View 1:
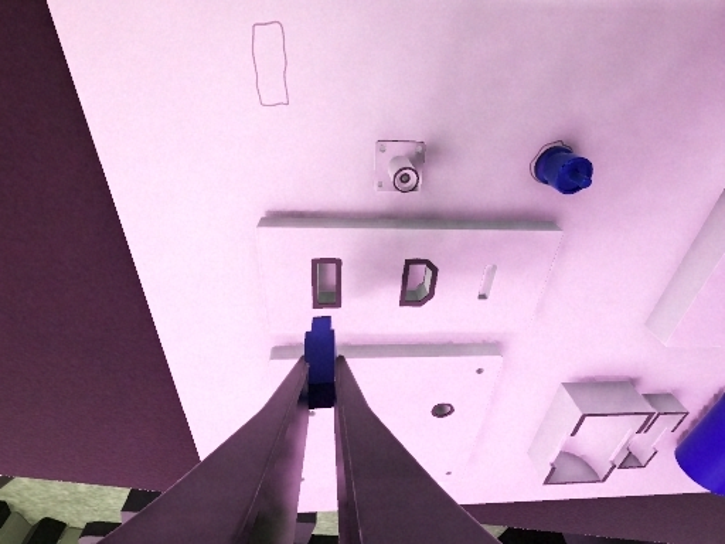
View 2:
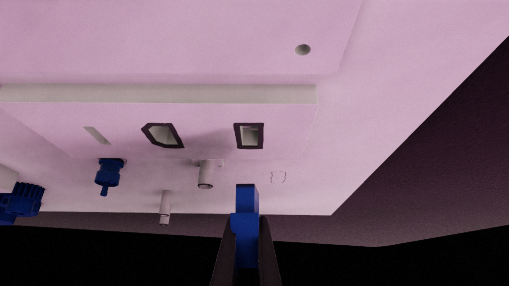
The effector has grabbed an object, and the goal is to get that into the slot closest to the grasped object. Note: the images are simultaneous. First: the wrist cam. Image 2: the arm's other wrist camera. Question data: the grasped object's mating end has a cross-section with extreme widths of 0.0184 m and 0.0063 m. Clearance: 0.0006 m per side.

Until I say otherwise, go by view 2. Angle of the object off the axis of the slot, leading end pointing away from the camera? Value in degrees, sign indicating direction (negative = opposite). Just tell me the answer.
-5
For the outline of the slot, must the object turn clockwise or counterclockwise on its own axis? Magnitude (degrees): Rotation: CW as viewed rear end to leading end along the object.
clockwise, 5°
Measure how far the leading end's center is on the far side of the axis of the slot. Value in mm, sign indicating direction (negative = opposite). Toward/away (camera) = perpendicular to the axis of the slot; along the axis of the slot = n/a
-5.9
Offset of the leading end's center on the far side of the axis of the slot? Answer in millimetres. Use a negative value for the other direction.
-5.9
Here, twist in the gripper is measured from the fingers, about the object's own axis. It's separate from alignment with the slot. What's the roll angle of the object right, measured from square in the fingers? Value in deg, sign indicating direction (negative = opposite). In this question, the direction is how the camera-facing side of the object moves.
-5
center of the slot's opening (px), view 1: (326, 284)
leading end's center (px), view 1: (324, 338)
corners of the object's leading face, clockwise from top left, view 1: (312, 316), (331, 315), (335, 358), (317, 359)
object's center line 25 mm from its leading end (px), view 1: (321, 391)
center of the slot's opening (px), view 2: (249, 137)
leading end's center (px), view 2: (248, 189)
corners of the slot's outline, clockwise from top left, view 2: (239, 125), (258, 125), (258, 147), (241, 147)
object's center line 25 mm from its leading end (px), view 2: (247, 262)
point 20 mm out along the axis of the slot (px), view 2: (248, 182)
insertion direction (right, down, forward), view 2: [0.02, -0.90, 0.44]
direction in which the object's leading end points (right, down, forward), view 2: [0.01, -0.93, 0.36]
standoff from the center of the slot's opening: 24.8 mm
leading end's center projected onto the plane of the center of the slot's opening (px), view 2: (250, 130)
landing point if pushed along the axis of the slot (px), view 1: (325, 296)
